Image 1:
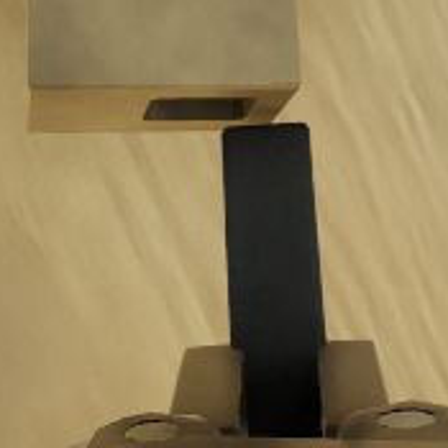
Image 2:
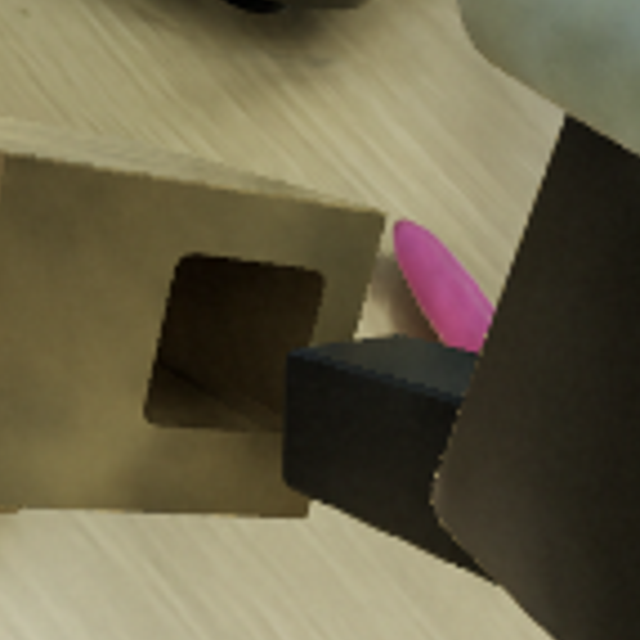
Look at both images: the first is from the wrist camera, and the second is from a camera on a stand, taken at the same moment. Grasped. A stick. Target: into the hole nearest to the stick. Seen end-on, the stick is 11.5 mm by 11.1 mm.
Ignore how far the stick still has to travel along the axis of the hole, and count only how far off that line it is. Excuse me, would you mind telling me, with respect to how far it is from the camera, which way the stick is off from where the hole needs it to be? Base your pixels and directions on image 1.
Too far from the camera
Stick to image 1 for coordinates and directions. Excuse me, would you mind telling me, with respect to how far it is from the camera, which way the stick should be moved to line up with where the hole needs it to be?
Nearer the camera
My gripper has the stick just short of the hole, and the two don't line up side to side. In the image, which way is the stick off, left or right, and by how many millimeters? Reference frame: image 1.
Right, 8.5 mm
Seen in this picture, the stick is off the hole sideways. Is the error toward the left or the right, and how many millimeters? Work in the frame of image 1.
Toward the right, 8.5 mm
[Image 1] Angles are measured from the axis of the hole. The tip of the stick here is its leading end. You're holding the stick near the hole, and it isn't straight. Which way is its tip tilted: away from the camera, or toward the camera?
away
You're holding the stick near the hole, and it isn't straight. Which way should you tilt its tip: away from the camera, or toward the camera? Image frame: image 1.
toward
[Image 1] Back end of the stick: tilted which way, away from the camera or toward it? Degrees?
Toward the camera, 6°
